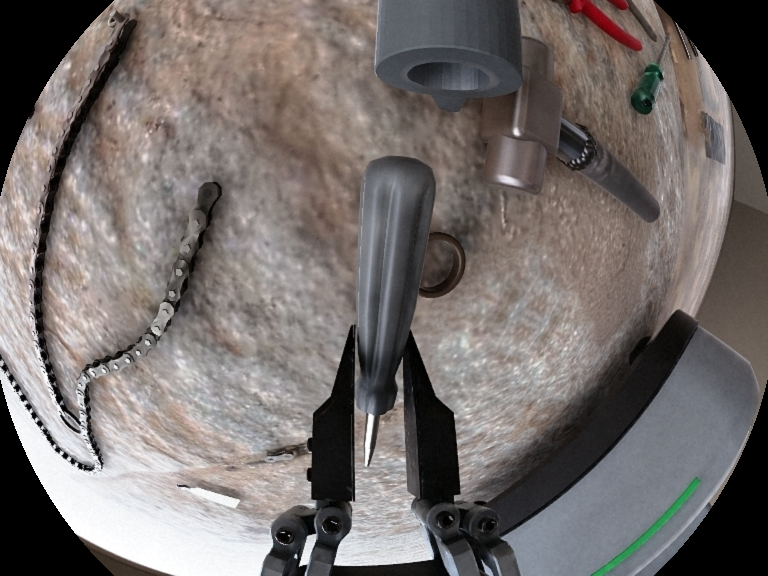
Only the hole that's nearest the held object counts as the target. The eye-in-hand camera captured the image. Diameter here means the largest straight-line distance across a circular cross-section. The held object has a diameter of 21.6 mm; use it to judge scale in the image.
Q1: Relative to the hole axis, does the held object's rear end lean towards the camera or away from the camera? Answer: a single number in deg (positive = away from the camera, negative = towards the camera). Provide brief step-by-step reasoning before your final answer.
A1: If it were straight, the held object would be seen about 87° from end-on
It's seen about 84° from end-on
Its rear end leans 87 - 84 = 3° towards the camera, so its leading end points away from the camera
Final answer: -3
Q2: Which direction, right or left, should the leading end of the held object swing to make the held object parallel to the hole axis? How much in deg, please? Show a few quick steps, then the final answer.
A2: Leading end at (401, 157)
50 mm back along its center line: (384, 316)
If it were straight, that would be at (393, 313)
The difference has a component of 7.8 px left
At about 2.98 px/mm, that's 7.8 / 2.98 = 2.6 mm
Its rear end leans asin(2.6 / 50) = 3° that way, so its leading end points right
Final answer: Left, 3°
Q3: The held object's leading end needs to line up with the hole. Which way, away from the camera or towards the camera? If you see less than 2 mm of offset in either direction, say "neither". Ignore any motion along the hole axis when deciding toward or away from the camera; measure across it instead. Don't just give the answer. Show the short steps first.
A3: Leading end at (401, 157), hole at (448, 77)
Gap along the axis ≈ 27.9 mm
Pushed straight in, it lands at (405, 68)
Its miss has a component of 6.6 px towards the camera
Scale that way ≈ 1.13 px/mm
Offset = 6.6 / 1.13 = 5.8 mm
Final answer: Away
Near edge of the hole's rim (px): (452, 62)
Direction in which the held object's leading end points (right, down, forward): [0.10, -0.92, -0.37]
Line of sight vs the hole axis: 69°
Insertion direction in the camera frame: [0.04, -0.91, -0.41]
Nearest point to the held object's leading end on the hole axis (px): (445, 162)
